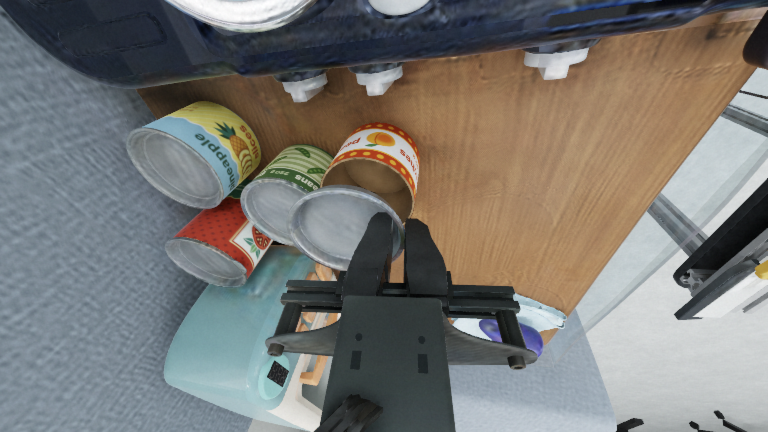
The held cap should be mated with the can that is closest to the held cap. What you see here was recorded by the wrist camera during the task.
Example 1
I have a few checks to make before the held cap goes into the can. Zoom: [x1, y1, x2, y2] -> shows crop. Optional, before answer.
[270, 120, 470, 320]
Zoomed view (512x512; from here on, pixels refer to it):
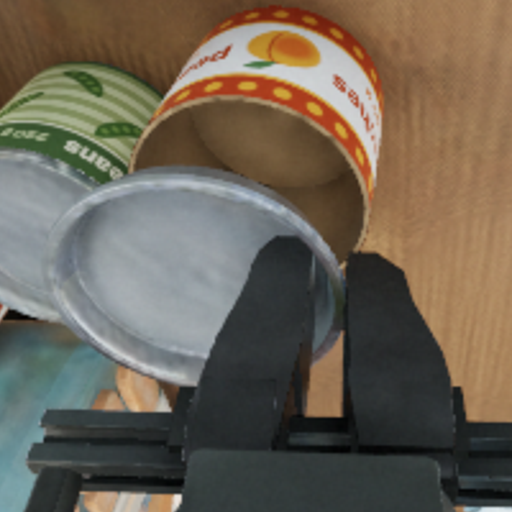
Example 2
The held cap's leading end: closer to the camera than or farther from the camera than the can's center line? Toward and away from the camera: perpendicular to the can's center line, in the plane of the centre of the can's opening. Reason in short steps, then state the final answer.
Leading end at (202, 272), can at (247, 205)
Gap along the axis ≈ 30.3 mm
Pushed straight in, it lands at (234, 193)
Its miss has a component of 6.7 px closer to the camera
Scale that way ≈ 2.87 px/mm
Offset = 6.7 / 2.87 = 2.3 mm
Answer: closer
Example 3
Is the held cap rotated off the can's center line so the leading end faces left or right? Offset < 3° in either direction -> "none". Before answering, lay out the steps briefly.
Leading end at (202, 272)
10 mm back along its center line: (193, 304)
If it were straight, that would be at (189, 304)
The difference has a component of 4.0 px right
At about 4.62 px/mm, that's 4.0 / 4.62 = 0.9 mm
Its back end leans asin(0.9 / 10) = 5° that way, so its leading end points left
Answer: left
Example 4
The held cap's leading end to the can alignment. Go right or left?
right
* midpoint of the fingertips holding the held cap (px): (330, 281)
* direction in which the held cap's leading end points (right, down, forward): [0.09, -0.68, 0.73]
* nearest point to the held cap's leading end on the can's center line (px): (217, 285)
